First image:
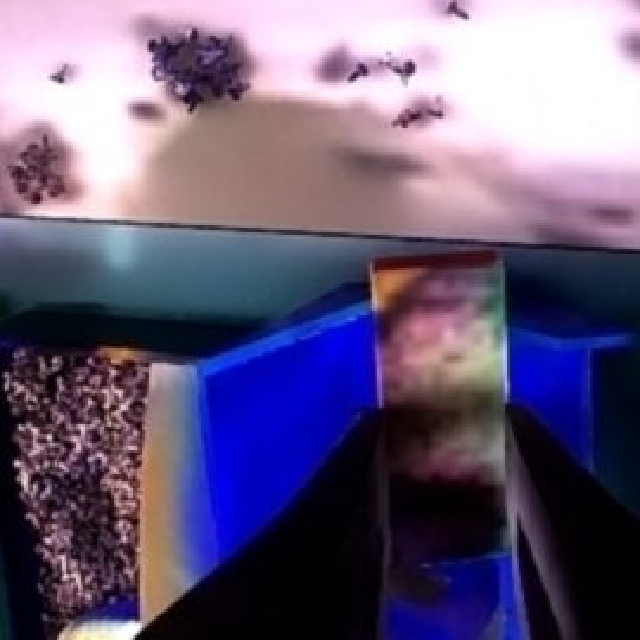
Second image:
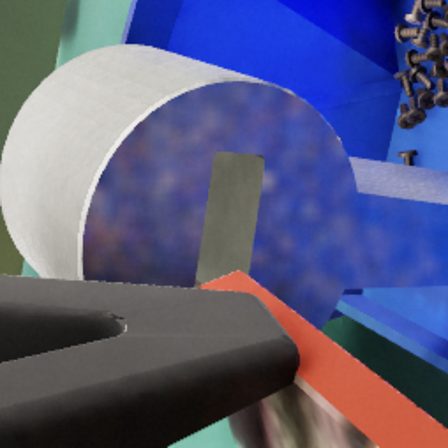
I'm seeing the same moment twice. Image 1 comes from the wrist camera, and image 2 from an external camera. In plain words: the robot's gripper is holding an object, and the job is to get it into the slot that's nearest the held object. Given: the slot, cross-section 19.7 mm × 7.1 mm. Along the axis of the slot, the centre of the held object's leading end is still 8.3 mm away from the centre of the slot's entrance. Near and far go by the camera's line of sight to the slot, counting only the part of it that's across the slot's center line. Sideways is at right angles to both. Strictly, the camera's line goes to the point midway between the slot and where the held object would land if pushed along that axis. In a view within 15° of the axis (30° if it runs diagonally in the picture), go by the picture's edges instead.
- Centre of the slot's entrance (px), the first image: x=385, y=579
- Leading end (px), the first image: x=449, y=550
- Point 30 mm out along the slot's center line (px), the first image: x=380, y=403
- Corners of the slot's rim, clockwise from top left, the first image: x=339, y=553, x=450, y=577, x=437, y=609, x=320, y=582
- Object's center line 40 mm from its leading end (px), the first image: x=438, y=306
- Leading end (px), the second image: x=236, y=354
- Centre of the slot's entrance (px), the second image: x=228, y=235
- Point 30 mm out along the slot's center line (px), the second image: x=361, y=317
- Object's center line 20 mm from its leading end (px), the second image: x=312, y=428
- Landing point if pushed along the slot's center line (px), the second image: x=206, y=329
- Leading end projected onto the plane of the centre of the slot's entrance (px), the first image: x=449, y=599
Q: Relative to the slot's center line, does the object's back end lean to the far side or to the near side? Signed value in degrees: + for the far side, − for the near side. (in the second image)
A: -4
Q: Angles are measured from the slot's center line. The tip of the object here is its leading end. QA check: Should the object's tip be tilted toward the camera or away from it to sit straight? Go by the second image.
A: The tip should be tilted 4° toward the camera.
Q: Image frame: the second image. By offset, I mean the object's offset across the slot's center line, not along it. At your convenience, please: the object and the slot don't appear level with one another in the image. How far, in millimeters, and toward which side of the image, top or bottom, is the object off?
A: Toward the bottom, 10.4 mm
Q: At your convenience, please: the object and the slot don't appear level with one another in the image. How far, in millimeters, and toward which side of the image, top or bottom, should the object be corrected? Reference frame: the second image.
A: Toward the top, 10.4 mm
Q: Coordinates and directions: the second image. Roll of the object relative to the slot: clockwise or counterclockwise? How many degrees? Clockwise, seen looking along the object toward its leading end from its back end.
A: Counterclockwise, 24 degrees
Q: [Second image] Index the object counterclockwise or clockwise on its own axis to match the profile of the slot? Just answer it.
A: Clockwise
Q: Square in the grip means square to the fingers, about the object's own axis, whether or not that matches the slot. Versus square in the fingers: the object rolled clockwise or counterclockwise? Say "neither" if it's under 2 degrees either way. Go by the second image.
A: Counterclockwise
